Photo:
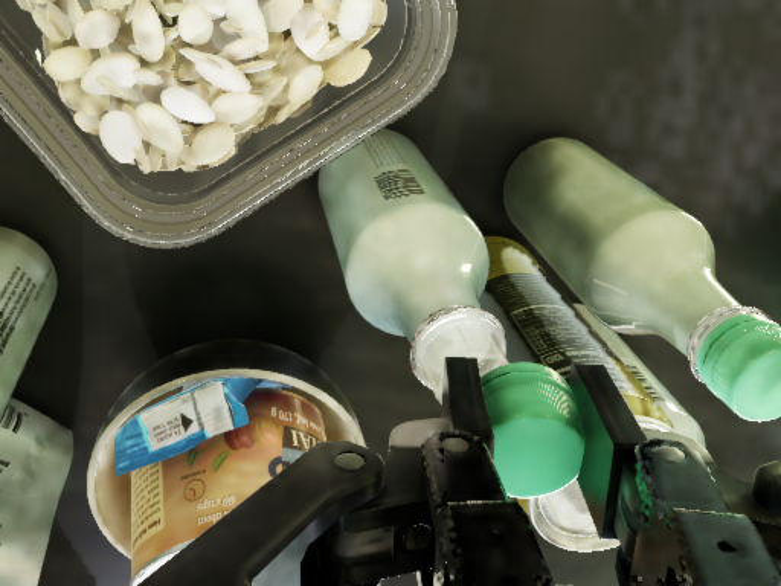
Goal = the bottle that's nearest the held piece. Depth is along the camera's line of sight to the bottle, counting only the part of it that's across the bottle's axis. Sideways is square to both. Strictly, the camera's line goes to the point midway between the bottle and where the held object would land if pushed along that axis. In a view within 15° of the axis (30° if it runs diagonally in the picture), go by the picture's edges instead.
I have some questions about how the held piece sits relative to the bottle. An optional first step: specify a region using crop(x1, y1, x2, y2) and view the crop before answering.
crop(390, 270, 610, 490)
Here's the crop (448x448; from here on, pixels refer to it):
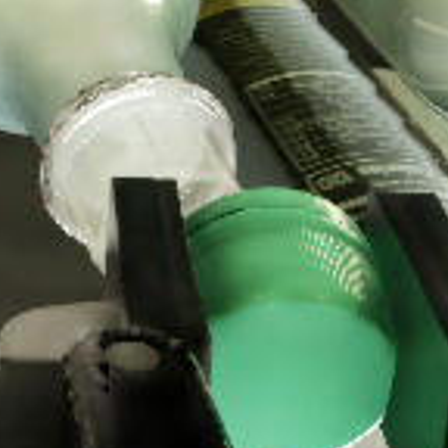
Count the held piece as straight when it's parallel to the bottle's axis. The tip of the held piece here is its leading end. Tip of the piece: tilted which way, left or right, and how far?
12° to the right
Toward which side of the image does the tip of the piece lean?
Right
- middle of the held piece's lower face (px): [262, 274]
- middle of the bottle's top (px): [175, 237]
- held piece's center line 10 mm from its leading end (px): [273, 332]
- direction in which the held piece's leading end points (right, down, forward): [0.02, -0.50, 0.86]
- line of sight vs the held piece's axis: 40°
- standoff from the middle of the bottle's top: 12 mm
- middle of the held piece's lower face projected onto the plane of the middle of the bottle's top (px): [229, 217]
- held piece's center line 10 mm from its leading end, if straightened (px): [293, 328]
